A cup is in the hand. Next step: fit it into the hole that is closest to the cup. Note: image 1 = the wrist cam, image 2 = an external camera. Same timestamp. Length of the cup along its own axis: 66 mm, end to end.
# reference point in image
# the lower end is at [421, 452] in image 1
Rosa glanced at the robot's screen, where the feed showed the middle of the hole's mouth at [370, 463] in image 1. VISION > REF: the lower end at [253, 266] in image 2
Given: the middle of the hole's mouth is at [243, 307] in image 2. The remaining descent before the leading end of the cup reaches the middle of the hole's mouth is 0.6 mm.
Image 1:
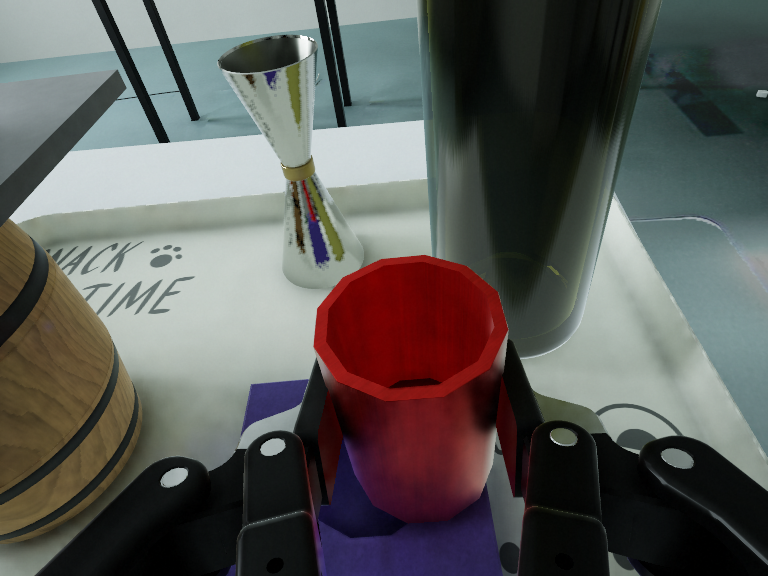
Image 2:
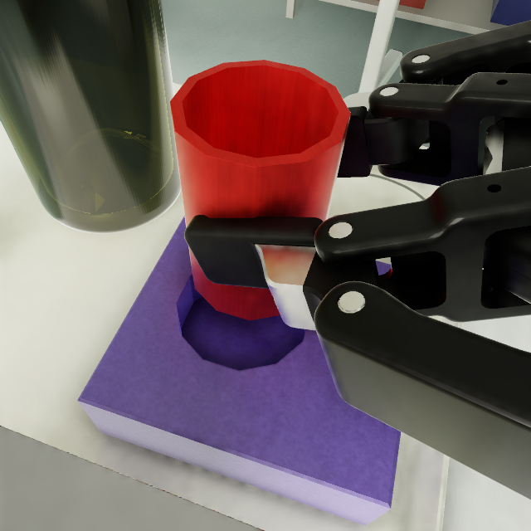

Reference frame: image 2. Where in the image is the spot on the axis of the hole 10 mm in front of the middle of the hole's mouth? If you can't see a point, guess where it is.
[244, 291]

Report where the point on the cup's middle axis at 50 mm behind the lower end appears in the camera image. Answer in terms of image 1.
[412, 359]

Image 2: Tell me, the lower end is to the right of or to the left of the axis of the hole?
right

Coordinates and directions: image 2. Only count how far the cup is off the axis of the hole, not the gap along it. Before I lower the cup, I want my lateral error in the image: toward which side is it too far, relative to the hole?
The right.

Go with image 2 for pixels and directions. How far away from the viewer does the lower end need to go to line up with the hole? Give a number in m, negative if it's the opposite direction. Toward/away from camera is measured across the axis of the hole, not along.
-0.017

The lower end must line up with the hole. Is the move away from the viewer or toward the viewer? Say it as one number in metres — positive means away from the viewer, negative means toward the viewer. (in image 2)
-0.017

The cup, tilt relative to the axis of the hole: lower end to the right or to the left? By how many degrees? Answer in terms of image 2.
0°

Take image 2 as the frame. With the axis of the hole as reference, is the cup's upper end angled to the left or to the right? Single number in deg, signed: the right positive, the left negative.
0

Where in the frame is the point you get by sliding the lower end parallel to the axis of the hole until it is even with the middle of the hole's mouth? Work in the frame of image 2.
[253, 267]

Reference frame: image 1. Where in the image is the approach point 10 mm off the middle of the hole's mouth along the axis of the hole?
[365, 449]

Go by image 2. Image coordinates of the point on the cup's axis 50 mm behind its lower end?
[258, 157]

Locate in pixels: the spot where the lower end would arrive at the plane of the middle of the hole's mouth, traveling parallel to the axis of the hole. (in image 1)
[421, 453]

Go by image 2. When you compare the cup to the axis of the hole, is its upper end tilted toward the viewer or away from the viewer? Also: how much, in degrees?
away, 1°

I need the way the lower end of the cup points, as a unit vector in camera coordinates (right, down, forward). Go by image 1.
[0.10, 0.71, 0.70]
